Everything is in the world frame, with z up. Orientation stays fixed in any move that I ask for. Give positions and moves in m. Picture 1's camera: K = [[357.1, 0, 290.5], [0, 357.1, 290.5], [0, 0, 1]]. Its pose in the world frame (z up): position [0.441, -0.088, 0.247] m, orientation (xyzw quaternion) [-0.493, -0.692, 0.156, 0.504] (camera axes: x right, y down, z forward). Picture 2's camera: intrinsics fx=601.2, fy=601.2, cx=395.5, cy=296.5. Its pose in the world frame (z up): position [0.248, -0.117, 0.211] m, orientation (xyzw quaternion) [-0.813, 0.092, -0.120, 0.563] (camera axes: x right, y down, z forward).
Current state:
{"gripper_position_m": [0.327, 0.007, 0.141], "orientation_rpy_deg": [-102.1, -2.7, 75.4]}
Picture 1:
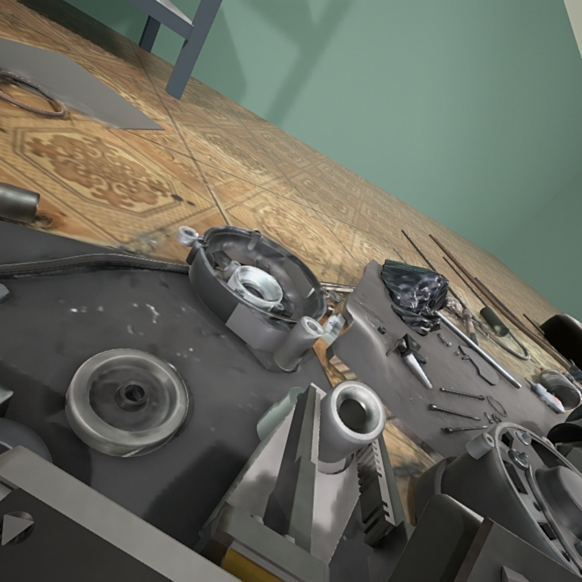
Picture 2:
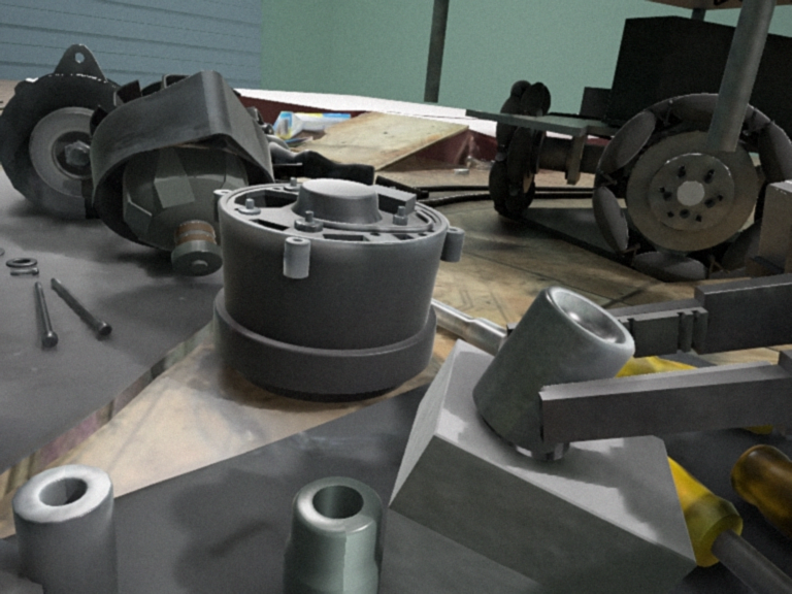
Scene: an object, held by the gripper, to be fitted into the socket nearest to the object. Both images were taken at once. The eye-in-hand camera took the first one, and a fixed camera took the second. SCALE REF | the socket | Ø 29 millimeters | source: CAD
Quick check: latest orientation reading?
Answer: [-102.1, -2.7, 75.4]
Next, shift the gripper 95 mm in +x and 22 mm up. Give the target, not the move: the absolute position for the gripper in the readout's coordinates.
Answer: [0.422, 0.007, 0.163]
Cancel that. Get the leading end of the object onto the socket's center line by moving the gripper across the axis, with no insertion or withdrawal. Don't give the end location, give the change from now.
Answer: [0.004, 0.001, -0.001]
